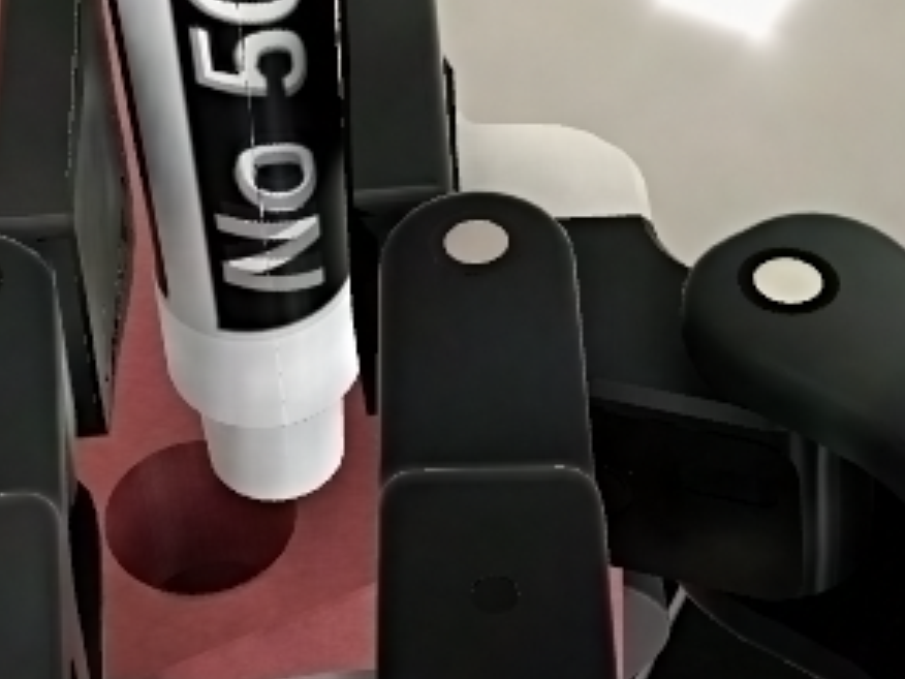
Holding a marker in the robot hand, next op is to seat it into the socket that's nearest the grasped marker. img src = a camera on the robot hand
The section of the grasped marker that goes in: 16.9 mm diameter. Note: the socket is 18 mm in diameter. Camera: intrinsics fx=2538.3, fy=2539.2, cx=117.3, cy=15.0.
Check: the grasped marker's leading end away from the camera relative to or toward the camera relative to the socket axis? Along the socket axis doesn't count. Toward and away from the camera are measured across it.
toward
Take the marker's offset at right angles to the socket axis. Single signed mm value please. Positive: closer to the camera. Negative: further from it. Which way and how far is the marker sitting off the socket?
3.0
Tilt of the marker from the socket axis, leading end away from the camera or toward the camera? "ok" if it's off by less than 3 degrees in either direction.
ok
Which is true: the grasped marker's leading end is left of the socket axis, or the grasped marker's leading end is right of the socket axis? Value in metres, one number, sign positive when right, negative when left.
0.0079
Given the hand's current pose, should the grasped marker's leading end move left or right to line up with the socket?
left
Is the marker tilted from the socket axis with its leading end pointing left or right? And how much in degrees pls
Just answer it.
left, 1 degree
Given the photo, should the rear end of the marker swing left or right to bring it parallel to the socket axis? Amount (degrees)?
left, 1 degree
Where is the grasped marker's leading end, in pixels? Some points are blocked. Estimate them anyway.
(276, 446)
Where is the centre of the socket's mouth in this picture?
(199, 515)
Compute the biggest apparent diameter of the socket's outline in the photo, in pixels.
194 px
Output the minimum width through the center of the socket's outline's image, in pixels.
153 px
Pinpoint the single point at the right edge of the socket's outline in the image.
(295, 500)
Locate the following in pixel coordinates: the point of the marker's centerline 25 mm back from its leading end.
(252, 251)
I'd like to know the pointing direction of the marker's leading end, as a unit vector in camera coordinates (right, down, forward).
[0.12, 0.76, 0.64]
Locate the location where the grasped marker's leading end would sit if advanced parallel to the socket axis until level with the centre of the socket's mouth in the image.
(287, 528)
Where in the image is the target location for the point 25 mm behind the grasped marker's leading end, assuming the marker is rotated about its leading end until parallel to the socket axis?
(249, 250)
